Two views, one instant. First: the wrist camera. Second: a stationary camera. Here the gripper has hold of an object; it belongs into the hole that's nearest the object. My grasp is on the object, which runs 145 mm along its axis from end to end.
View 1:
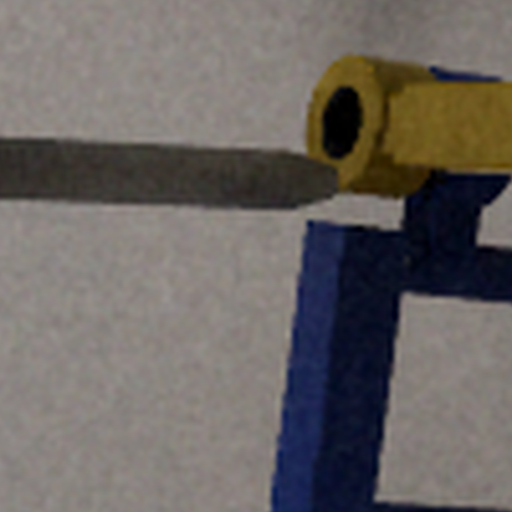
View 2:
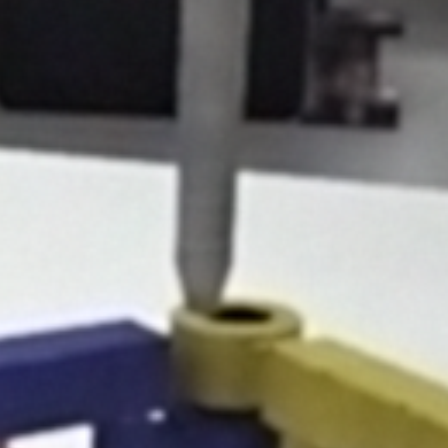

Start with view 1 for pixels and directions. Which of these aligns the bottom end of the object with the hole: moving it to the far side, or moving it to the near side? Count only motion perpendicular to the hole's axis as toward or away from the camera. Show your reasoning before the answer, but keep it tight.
View 1: leading end at [329, 182], hole at [340, 122]
View 2: leading end at [201, 309], hole at [237, 314]
Let g be the gap along the axis, d the offset away from view 1's camera, and s the offset downward in view 1
s ≈ 6.1 mm
In view 1 it looks 0.2 mm out along the axis: 0.84 g + 0.54 d - 0.01 s = 0.2
In view 2 it looks -3.6 mm across the axis (right is positive): -0.56 d - 0.83 s = -3.6
Solving: g = 2.0 mm, d = -2.6 mm
Final answer: far side
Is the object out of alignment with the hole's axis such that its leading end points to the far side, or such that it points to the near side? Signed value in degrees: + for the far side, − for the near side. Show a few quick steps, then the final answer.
If it were straight, the object would be seen about 58° from end-on
It's seen about 52° from end-on
Its back end leans 58 - 52 = 6° to the near side, so its leading end points to the far side
Final answer: 6
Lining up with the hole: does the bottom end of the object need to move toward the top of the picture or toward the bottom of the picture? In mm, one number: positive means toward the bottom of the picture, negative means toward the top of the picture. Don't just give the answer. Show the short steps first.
Leading end at [329, 182], hole at [340, 122]
Gap along the axis ≈ 1.9 mm
Pushed straight in, it lands at [345, 184]
Its miss has a component of 60.5 px toward the bottom of the picture
Scale that way ≈ 9.97 px/mm
Offset = 60.5 / 9.97 = 6.1 mm
Final answer: -6.1
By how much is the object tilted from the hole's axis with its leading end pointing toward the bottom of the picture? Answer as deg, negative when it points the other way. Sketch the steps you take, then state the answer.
Leading end at [329, 182]
30 mm back along its center line: [77, 171]
If it were straight, that would be at [65, 150]
The difference has a component of 18.8 px toward the bottom of the picture
At about 10.53 px/mm, that's 18.8 / 10.53 = 1.8 mm
Its back end leans asin(1.8 / 30) = 3° that way, so its leading end points toward the top of the picture
Final answer: -3
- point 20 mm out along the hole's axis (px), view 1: [169, 100]
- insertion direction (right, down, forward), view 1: [0.92, 0.05, 0.40]
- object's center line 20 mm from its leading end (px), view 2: [210, 116]
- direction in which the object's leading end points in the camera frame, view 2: [-0.07, 0.90, 0.42]
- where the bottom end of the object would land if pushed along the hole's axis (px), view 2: [200, 328]
